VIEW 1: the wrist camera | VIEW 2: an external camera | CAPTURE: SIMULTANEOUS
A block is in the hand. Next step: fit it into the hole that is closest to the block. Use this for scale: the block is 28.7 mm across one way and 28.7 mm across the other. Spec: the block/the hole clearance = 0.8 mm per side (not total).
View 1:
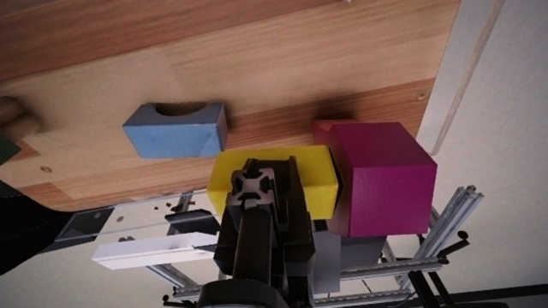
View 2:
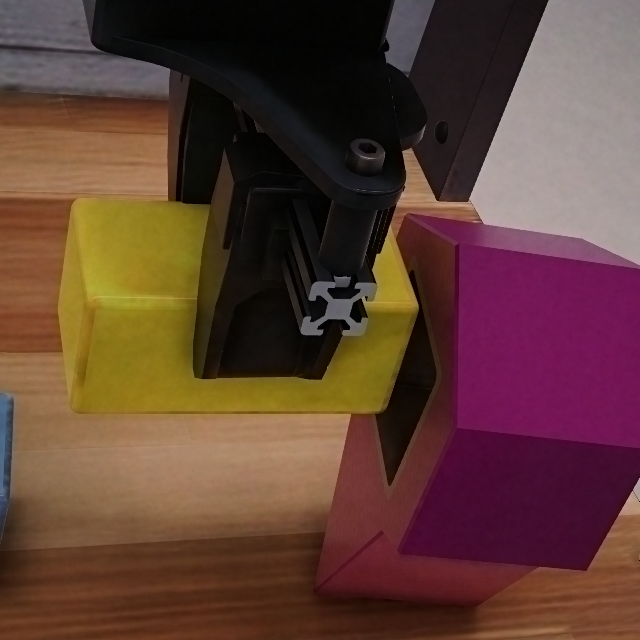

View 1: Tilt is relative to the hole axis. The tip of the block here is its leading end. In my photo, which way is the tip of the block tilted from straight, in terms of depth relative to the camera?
Toward the camera
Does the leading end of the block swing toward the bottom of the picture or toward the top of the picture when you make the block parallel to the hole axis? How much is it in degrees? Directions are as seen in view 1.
Down, 1 degree
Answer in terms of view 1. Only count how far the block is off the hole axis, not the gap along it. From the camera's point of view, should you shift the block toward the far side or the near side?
The far side
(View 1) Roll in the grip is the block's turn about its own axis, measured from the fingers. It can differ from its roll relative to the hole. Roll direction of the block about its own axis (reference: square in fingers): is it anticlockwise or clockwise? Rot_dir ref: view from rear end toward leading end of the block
Clockwise
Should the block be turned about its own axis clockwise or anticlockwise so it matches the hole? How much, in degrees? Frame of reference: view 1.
0 degrees
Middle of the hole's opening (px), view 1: (330, 181)
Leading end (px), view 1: (330, 181)
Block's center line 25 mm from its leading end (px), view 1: (283, 183)
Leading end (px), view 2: (387, 311)
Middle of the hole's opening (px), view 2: (400, 377)
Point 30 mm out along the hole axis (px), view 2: (247, 359)
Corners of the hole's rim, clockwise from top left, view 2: (412, 265), (437, 376), (389, 490), (368, 377)
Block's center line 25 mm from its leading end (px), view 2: (260, 308)
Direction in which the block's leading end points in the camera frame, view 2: [0.96, 0.01, 0.28]
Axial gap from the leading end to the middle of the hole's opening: 3.7 mm
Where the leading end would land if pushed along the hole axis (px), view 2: (405, 313)
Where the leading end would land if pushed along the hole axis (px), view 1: (337, 181)
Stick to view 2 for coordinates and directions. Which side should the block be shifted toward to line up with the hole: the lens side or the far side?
the lens side
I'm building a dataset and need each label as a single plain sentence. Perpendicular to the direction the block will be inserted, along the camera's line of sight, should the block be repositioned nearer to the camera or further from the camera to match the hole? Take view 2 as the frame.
It should be repositioned nearer to the camera.
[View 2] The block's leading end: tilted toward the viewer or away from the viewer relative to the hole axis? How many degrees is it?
Away, 2 degrees
